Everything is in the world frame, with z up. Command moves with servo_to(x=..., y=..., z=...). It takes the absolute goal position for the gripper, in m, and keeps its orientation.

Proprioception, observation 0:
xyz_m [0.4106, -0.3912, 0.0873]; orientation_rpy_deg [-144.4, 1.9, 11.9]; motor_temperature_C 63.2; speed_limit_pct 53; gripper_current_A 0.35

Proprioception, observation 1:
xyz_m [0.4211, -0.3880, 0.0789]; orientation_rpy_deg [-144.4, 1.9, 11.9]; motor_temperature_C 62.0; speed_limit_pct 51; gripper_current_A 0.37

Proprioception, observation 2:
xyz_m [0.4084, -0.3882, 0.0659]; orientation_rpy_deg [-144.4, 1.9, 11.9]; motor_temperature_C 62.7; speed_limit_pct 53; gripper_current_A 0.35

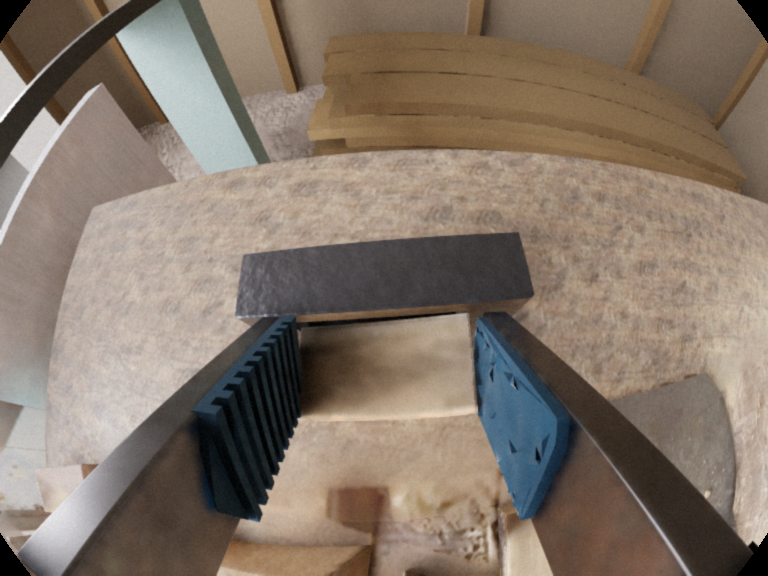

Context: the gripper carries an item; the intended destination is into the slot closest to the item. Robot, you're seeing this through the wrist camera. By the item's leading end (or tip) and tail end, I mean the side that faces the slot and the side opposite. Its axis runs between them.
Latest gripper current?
0.35 A
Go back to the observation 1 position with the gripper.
servo_to(x=0.4211, y=-0.3880, z=0.0789)
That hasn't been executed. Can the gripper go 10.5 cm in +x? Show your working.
Now at [0.4084, -0.3882, 0.0659]
Move by [0.1050, 0.0000, 0.0000]
x: 0.4084 + 0.1050 = 0.5134
y: -0.3882 + 0.0000 = -0.3882
z: 0.0659 + 0.0000 = 0.0659
=> servo_to(x=0.5134, y=-0.3882, z=0.0659)
